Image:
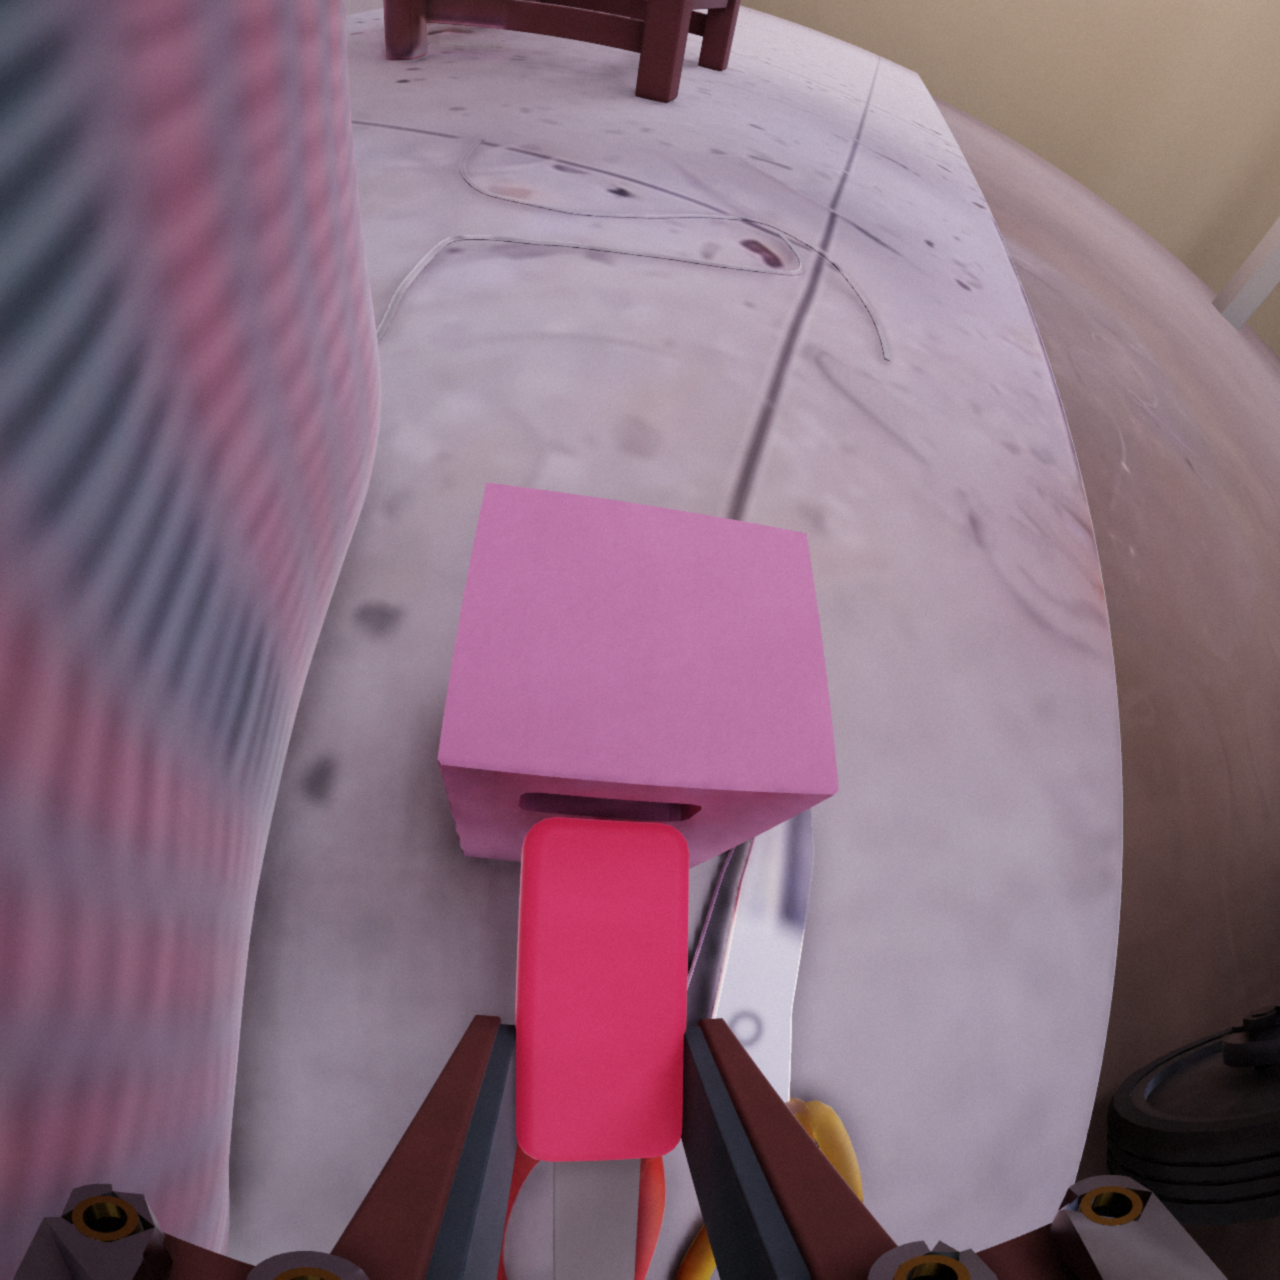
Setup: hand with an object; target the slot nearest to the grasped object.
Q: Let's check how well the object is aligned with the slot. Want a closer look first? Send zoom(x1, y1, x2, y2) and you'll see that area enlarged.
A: zoom(320, 620, 980, 1280)
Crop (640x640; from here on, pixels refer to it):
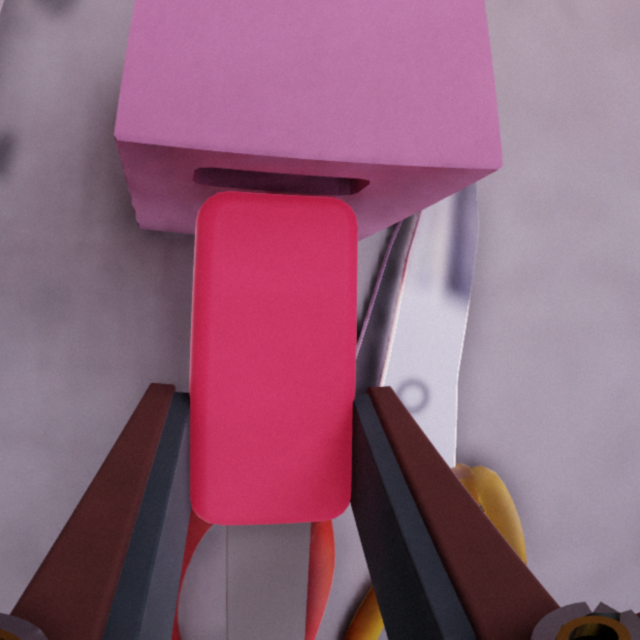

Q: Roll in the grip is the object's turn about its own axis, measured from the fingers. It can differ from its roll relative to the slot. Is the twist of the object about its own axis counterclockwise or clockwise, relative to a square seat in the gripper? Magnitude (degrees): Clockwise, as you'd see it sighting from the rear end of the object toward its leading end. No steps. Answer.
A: Clockwise, 9°

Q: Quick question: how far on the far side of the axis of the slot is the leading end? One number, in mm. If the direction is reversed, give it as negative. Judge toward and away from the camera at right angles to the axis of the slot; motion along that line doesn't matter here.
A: 2.3
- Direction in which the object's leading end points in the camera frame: [0.02, -0.92, 0.38]
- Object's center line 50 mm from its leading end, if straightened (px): (269, 486)
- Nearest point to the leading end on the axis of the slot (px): (279, 193)

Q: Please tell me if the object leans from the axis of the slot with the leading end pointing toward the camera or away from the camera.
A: Toward

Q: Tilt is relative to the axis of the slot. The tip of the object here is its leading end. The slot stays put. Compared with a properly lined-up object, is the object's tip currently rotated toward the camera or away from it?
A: The tip is rotated 6° toward the camera.
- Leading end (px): (277, 196)
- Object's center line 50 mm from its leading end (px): (270, 477)
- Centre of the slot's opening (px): (280, 183)
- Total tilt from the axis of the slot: 6°
